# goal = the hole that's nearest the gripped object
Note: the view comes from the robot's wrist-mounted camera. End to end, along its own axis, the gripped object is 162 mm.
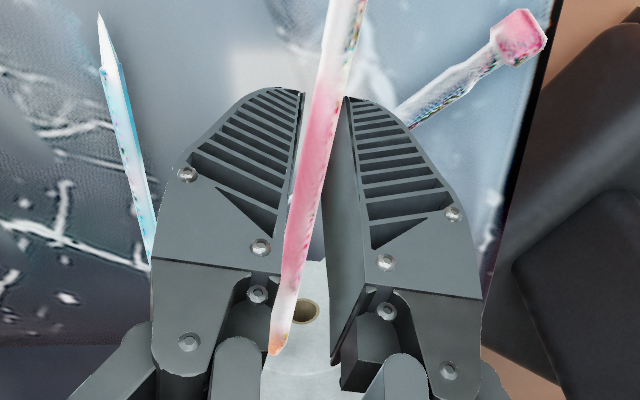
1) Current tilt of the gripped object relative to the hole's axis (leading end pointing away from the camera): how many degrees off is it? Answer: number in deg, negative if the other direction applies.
-6

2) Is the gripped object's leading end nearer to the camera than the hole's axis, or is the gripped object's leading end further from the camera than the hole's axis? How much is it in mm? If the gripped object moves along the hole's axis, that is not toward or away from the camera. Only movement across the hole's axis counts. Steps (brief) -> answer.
Leading end at (272, 350), hole at (302, 310)
Gap along the axis ≈ 4.8 mm
Pushed straight in, it lands at (273, 360)
Its miss has a component of 47.3 px nearer to the camera
Scale that way ≈ 2.36 px/mm
Offset = 47.3 / 2.36 = 20.0 mm
Answer: 20.0 mm nearer

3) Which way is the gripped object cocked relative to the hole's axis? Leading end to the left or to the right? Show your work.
Leading end at (272, 350)
50 mm back along its center line: (301, 218)
If it were straight, that would be at (262, 229)
The difference has a component of 38.9 px to the right
At about 3.76 px/mm, that's 38.9 / 3.76 = 10.3 mm
Its back end leans asin(10.3 / 50) = 12° that way, so its leading end points to the left
Answer: Left
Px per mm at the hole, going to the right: 2.9
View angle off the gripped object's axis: 45°
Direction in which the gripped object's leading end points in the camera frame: [-0.19, 0.85, 0.49]
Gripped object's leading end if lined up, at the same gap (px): (302, 301)
